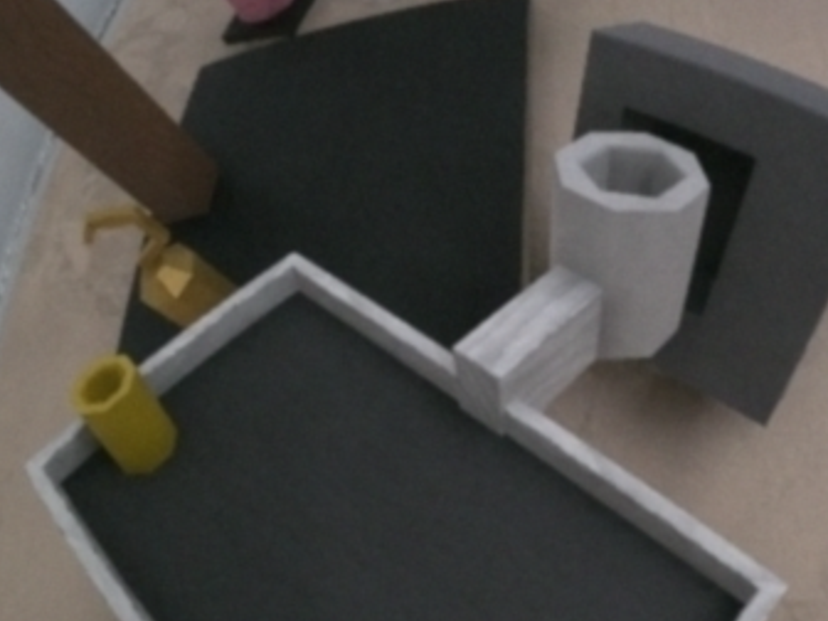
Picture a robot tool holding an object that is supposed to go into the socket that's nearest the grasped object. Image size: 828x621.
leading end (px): x=657, y=218
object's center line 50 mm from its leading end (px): x=517, y=330
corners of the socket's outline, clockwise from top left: x=624, y=105, x=756, y=158, x=701, y=317, x=590, y=262
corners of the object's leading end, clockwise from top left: x=639, y=129, x=700, y=156, x=671, y=297, x=621, y=270
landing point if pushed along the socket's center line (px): x=666, y=211
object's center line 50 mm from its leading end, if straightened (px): x=542, y=306
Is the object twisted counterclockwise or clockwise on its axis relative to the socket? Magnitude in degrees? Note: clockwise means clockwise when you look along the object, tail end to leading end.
counterclockwise, 1 deg
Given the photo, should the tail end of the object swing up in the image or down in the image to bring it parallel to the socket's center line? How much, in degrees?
up, 1 deg
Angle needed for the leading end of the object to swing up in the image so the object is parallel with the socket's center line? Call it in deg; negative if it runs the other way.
-1
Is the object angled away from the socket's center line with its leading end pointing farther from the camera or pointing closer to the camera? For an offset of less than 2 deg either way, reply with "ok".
closer
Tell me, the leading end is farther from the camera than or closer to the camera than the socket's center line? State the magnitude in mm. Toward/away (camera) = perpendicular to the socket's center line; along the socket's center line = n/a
closer, 0.5 mm
